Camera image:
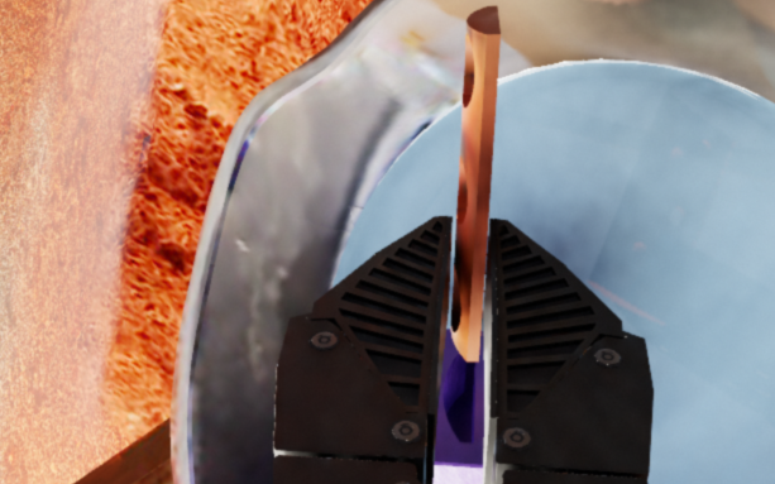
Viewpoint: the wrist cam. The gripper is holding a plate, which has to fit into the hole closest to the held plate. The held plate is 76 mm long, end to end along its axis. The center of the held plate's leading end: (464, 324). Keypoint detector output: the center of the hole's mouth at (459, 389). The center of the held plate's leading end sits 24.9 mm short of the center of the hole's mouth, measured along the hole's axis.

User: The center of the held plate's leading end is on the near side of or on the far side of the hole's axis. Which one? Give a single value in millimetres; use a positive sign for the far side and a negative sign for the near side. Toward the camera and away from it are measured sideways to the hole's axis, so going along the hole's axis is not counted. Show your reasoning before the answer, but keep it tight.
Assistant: Leading end at (464, 324), hole at (459, 389)
Gap along the axis ≈ 24.9 mm
Pushed straight in, it lands at (460, 396)
Its miss has a component of 6.6 px to the near side
Scale that way ≈ 2.69 px/mm
Offset = 6.6 / 2.69 = 2.5 mm
Final answer: -2.5
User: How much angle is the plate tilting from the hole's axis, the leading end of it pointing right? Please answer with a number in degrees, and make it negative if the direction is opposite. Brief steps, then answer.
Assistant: Leading end at (464, 324)
50 mm back along its center line: (474, 131)
If it were straight, that would be at (476, 146)
The difference has a component of 2.9 px left
At about 4.48 px/mm, that's 2.9 / 4.48 = 0.6 mm
Its back end leans asin(0.6 / 50) = 1° that way, so its leading end points right
Final answer: +1
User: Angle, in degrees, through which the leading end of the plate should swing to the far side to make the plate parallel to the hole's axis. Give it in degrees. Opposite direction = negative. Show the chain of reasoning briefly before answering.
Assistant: If it were straight, the plate would be seen about 50° from end-on
It's seen about 60° from end-on
Its back end leans 60 - 50 = 10° to the far side, so its leading end points to the near side
Final answer: +10
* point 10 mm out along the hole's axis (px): (460, 361)
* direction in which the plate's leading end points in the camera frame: [-0.03, 0.93, 0.36]
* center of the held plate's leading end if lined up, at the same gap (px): (463, 317)
